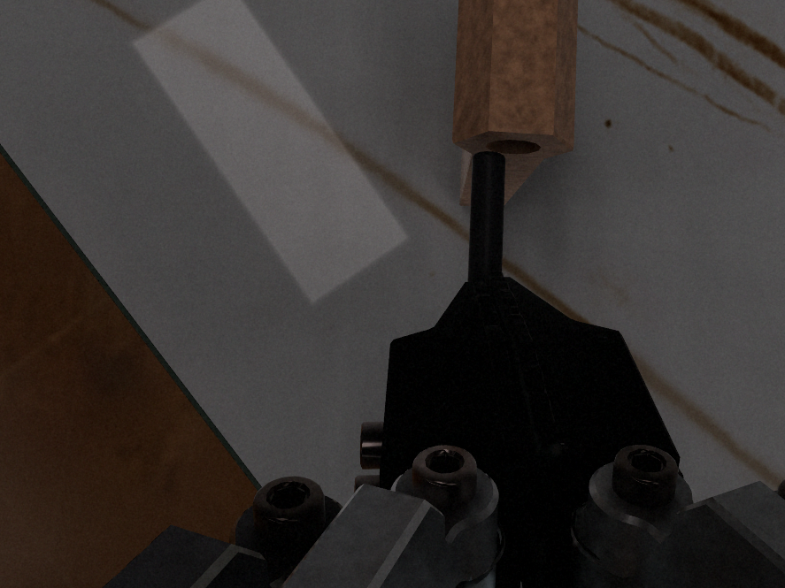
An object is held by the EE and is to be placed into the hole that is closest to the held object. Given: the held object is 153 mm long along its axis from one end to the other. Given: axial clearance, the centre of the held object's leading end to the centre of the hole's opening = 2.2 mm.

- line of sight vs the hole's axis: 75°
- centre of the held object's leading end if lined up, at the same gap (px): (512, 159)
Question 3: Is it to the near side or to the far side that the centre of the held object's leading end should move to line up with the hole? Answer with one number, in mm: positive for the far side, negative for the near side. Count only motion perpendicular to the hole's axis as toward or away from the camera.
3.1
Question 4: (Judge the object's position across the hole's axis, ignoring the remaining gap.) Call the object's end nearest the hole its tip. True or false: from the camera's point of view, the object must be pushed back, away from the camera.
True
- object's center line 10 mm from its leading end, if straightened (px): (486, 211)
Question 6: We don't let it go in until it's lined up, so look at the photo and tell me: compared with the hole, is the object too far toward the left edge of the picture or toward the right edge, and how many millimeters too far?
Toward the left edge, 4.2 mm
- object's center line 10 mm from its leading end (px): (486, 211)
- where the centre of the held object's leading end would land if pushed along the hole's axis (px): (489, 141)
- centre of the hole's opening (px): (513, 147)
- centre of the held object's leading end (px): (488, 154)
